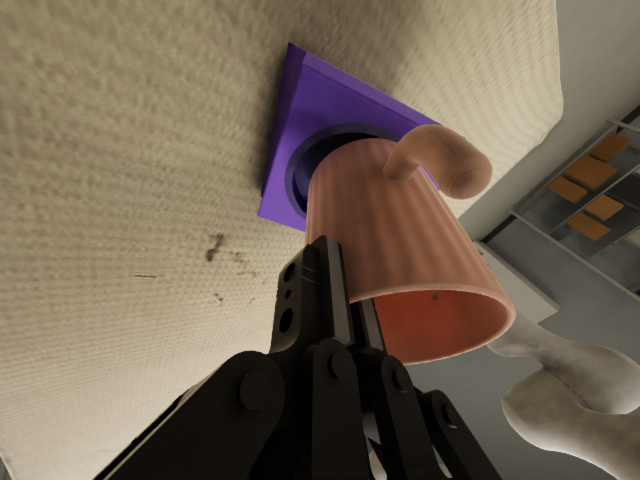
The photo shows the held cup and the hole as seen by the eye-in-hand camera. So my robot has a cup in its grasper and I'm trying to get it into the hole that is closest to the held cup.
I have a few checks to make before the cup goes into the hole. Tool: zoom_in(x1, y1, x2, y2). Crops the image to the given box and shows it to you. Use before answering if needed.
zoom_in(220, 20, 590, 390)
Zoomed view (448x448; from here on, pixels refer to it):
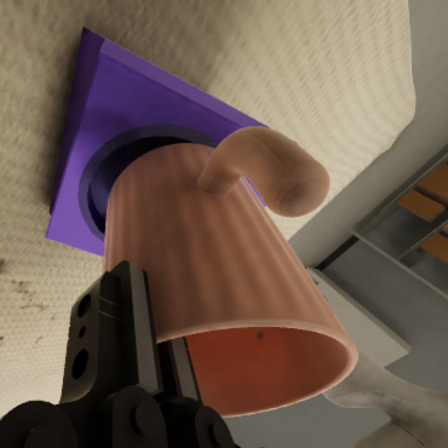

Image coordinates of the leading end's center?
[174, 208]

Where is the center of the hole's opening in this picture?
[155, 205]

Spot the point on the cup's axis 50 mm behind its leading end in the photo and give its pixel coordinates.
[190, 276]

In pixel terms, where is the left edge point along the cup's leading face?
[108, 217]

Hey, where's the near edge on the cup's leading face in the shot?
[172, 142]

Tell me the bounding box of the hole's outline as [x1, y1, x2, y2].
[87, 136, 228, 252]

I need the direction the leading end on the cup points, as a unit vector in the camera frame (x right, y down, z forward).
[-0.02, -0.74, 0.68]

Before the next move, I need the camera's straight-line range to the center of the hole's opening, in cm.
16.8 cm

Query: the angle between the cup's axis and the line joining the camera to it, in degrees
37 deg

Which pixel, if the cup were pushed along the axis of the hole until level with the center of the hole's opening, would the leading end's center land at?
[173, 202]

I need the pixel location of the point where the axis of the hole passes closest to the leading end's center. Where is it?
[156, 211]

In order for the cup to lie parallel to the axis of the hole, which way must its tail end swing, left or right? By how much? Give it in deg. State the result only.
left, 5 deg

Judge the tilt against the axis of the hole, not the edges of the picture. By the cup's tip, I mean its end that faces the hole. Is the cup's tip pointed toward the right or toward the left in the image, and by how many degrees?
Toward the left, 5°

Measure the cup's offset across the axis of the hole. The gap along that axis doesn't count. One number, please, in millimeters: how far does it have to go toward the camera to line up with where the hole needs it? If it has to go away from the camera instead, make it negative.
-1.4 mm

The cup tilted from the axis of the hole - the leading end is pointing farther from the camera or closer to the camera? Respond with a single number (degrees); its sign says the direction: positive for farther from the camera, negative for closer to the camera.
1
